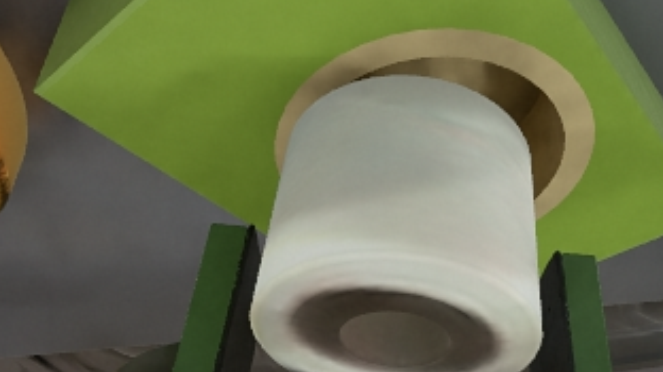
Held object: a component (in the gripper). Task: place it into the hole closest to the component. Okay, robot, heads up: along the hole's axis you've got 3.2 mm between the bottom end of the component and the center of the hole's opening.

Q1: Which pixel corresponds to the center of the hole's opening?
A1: (434, 160)
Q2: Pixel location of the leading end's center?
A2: (407, 169)
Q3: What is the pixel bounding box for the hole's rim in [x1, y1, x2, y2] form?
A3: [304, 57, 563, 236]
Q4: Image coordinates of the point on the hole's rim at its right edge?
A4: (564, 150)
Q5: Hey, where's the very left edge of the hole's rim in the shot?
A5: (305, 169)
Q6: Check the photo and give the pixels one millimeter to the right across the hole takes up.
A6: 4.1
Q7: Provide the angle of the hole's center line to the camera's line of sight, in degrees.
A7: 48
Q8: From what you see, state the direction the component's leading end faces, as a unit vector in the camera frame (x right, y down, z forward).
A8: [0.07, -0.80, 0.60]
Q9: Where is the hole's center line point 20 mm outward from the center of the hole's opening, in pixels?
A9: (439, 226)
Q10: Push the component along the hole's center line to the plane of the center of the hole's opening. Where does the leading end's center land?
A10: (407, 159)
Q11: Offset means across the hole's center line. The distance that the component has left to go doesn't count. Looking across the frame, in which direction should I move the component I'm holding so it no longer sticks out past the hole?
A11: To the right.
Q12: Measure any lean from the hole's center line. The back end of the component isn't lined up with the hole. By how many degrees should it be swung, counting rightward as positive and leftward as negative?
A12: +5°
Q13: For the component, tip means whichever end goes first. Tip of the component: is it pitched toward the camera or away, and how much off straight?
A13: Away, 2°
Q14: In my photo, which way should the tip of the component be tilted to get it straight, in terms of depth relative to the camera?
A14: Toward the camera
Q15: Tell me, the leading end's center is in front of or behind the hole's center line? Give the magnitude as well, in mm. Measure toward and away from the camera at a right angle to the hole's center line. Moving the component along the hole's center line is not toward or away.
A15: 1 mm in front
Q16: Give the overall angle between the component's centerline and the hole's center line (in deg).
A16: 6
